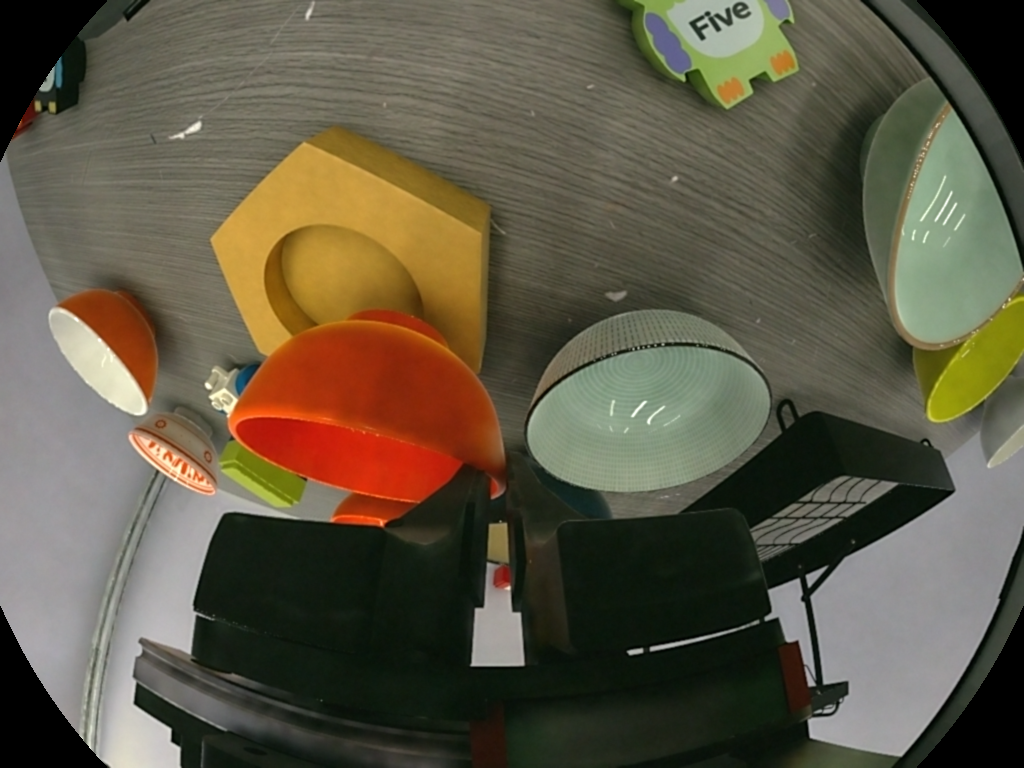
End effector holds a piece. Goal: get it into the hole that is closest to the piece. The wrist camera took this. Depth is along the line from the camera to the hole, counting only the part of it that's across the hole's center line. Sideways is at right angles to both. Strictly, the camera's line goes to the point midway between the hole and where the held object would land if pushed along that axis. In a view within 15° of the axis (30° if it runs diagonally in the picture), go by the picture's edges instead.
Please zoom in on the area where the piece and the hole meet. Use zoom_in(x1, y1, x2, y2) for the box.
zoom_in(200, 100, 640, 540)
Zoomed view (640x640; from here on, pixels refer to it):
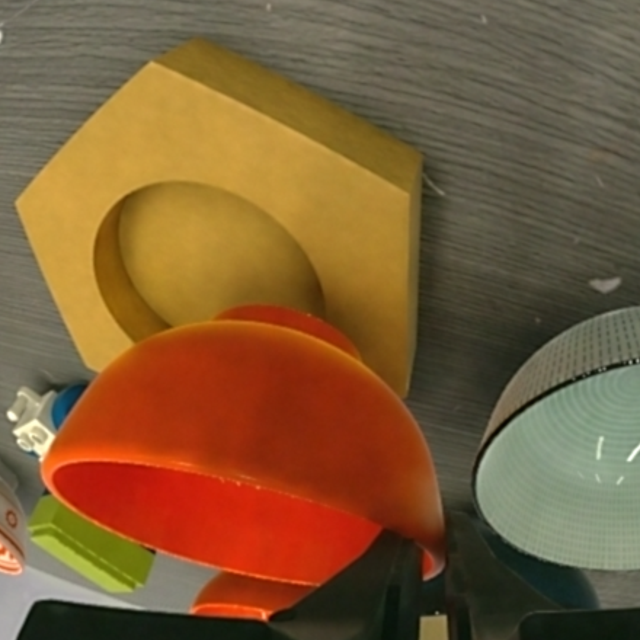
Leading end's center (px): x=281, y=354
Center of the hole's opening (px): x=201, y=297
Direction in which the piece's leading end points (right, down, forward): [0.07, -0.88, 0.47]
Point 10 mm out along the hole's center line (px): x=189, y=318
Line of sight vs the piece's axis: 59°
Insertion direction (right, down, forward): [0.08, -0.75, 0.65]
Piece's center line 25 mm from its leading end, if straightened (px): x=257, y=415
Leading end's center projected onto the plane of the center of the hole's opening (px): x=286, y=342
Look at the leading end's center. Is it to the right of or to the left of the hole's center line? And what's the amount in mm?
30.8 mm right
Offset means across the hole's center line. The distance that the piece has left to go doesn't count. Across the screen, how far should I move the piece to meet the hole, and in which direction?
30.8 mm to the left
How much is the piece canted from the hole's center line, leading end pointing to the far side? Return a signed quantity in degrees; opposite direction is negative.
-10
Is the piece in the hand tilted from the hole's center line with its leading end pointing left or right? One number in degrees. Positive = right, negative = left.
-7
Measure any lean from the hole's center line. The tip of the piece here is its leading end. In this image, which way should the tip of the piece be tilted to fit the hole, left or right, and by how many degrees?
Right, 7 degrees
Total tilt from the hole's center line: 13°
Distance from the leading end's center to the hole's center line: 30.8 mm
